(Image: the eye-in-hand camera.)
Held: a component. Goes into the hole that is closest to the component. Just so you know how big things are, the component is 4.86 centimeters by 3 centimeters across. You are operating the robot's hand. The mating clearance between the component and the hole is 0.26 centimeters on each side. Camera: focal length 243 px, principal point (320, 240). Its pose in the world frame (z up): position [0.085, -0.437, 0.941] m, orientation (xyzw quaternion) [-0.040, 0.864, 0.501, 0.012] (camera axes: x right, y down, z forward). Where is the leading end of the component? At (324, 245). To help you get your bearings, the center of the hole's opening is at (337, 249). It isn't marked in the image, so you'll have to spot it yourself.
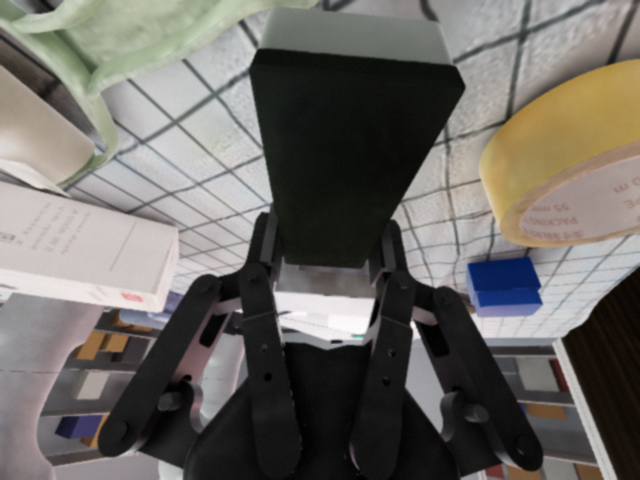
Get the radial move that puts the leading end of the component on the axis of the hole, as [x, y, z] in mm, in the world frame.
[-9.5, 0.0, -4.2]
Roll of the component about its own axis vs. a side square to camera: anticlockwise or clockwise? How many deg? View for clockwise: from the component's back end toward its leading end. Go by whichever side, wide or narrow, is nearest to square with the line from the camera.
6.3 degrees anticlockwise
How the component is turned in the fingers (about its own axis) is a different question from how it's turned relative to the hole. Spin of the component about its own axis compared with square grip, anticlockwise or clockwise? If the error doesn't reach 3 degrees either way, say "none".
none
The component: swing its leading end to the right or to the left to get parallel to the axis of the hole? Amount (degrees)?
0.4 degrees right
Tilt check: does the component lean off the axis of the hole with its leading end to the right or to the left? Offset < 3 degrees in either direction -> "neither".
neither
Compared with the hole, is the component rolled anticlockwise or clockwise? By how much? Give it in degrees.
1.0 degrees anticlockwise
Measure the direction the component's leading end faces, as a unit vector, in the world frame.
[0.00, 1.00, -0.03]
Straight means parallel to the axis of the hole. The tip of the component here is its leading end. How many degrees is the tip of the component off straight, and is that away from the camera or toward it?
1.8°, away from the camera
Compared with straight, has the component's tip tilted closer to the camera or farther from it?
Farther from the camera.
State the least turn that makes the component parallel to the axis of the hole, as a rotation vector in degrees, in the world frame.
[2, 0, 0]
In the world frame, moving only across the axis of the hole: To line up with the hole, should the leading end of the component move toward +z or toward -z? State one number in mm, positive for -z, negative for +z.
4.2
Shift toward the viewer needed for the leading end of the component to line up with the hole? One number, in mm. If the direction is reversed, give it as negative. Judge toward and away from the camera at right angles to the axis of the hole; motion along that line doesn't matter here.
-5.5
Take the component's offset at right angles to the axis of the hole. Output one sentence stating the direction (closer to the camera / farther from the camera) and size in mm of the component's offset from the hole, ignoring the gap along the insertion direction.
The component is 5.5 mm closer to the camera.
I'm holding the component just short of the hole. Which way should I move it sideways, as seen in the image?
Right.
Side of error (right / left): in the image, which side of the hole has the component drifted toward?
Left
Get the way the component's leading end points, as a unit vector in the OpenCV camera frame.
[-0.06, 0.47, 0.88]
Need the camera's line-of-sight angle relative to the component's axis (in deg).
26.7
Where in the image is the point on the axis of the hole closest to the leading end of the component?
(339, 241)
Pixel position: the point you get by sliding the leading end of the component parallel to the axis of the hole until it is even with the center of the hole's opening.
(323, 253)
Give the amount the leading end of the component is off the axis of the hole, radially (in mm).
10.4
